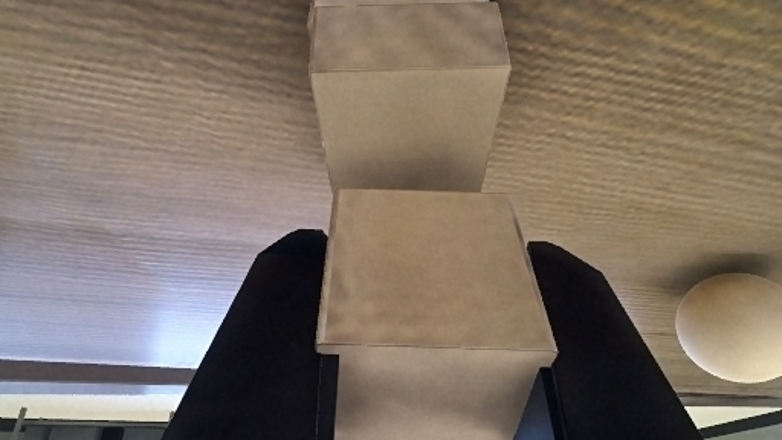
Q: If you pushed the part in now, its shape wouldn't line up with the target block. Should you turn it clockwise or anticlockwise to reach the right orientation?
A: Turn it anticlockwise.
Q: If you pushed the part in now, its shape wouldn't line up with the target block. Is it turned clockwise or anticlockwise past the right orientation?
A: It's turned clockwise past it.
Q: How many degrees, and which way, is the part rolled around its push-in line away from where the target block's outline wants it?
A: 2.8° clockwise.
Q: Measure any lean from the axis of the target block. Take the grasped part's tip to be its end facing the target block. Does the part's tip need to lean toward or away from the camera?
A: It needs to lean toward the camera.
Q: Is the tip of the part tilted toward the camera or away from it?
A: away
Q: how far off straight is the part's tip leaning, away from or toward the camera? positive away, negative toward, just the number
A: +15.4°
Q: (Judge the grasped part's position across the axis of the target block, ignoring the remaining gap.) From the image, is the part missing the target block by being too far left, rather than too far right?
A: No
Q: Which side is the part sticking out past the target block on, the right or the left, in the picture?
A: right
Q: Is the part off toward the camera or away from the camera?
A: away from the camera
